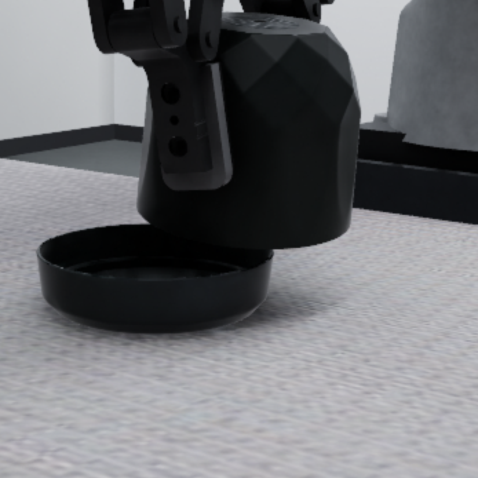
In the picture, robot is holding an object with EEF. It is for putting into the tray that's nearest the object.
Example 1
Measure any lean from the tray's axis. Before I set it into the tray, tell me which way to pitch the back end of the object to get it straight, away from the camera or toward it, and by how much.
Away from the camera by 7°
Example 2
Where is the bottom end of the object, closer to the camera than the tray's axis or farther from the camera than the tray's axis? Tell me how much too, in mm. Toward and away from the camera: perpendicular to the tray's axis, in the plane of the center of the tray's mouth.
farther, 6 mm
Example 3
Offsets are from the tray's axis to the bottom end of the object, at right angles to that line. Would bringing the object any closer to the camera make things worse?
No
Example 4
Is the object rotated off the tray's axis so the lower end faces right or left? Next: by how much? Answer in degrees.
left, 3 degrees
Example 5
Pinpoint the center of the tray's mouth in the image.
x=155, y=249
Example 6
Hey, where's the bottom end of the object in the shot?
x=243, y=211
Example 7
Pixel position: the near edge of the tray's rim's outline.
x=150, y=279
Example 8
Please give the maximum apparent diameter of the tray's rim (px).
228 px
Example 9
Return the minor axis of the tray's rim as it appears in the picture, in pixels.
54 px
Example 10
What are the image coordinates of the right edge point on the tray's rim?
x=270, y=250
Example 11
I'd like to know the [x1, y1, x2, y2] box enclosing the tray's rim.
[40, 225, 269, 278]
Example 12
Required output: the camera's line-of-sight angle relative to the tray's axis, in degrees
76 degrees
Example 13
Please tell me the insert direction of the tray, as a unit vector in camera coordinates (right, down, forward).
[-0.01, 0.98, 0.22]
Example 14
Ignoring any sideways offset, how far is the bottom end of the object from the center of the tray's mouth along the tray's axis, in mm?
12 mm
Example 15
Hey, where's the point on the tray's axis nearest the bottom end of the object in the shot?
x=155, y=214
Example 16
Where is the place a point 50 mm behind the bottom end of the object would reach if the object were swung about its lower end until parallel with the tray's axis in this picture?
x=246, y=66
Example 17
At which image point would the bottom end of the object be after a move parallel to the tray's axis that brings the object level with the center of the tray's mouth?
x=242, y=245
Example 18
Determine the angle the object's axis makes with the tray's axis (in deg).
8 degrees
